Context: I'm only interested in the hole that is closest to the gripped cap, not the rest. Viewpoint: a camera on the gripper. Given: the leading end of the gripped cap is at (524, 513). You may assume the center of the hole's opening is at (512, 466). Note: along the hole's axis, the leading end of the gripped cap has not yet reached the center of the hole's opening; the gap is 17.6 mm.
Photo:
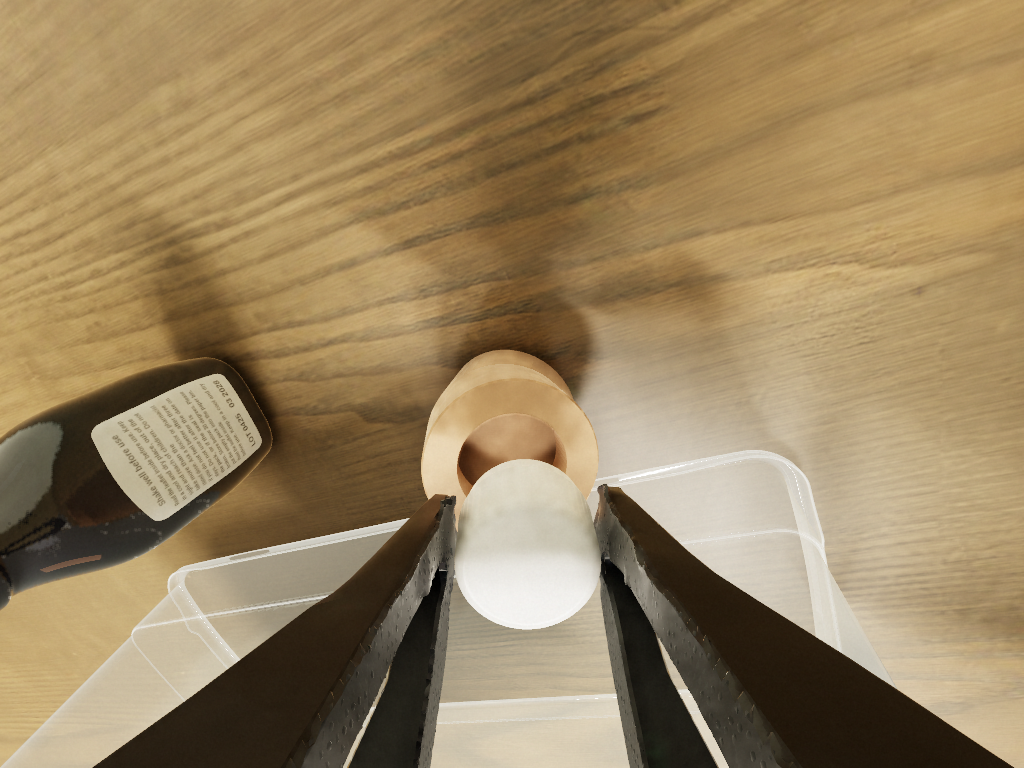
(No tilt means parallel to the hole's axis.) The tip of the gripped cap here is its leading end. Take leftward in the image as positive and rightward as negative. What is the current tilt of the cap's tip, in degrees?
-7.2°
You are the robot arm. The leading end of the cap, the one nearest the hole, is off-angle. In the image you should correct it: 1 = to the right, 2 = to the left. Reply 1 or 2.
2
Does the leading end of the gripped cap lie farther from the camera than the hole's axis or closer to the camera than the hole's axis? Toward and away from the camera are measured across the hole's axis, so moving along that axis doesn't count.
farther
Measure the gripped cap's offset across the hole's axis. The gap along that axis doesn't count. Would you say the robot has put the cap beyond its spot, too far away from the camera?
Yes
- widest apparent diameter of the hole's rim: 111 px
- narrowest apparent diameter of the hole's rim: 102 px
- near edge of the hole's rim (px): (495, 416)
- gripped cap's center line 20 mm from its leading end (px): (528, 566)
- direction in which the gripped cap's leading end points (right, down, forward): [-0.01, -0.22, 0.98]
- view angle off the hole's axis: 24.8°
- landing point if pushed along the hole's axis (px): (514, 482)
